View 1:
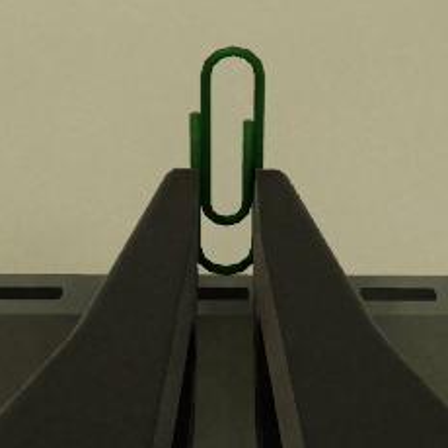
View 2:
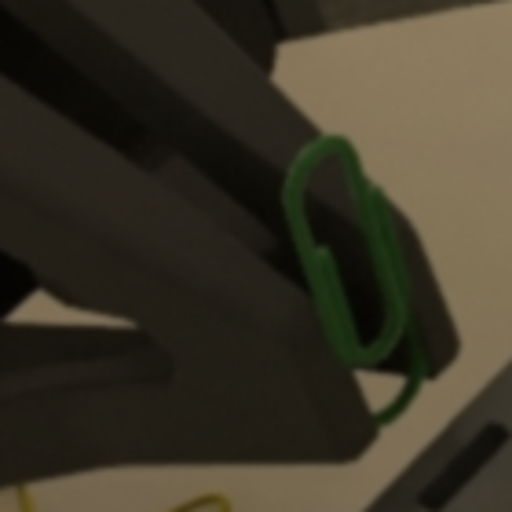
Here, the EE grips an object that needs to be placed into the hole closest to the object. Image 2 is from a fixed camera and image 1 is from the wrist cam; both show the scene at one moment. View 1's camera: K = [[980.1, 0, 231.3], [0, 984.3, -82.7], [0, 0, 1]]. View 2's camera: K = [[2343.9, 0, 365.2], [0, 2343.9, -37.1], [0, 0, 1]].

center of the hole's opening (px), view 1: [211, 293]
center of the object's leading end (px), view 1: [226, 274]
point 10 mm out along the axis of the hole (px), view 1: [211, 222]
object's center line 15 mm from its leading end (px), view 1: [226, 162]
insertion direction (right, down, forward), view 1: [-0.01, 0.95, 0.30]
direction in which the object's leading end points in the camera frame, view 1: [-0.01, 0.94, 0.34]
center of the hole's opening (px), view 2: [464, 466]
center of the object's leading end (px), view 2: [399, 412]
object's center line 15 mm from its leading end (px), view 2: [359, 281]
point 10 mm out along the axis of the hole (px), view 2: [444, 386]
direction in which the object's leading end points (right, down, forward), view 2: [0.20, 0.74, 0.64]
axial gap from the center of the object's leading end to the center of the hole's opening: 6 mm
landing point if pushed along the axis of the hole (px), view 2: [411, 457]
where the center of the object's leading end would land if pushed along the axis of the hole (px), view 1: [225, 315]

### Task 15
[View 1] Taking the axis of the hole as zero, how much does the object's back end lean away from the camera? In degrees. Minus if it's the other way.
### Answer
-2.2

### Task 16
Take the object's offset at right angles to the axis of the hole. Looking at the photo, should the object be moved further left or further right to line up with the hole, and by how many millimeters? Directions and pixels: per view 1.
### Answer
Further left, 2 mm

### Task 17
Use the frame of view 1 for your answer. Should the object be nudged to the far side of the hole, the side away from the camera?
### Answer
Yes

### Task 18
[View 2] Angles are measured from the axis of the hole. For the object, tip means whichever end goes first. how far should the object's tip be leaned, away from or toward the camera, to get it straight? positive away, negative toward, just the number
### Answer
+1.8°

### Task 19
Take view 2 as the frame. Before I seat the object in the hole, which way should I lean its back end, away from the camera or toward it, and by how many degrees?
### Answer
Toward the camera, by 1.8 degrees.
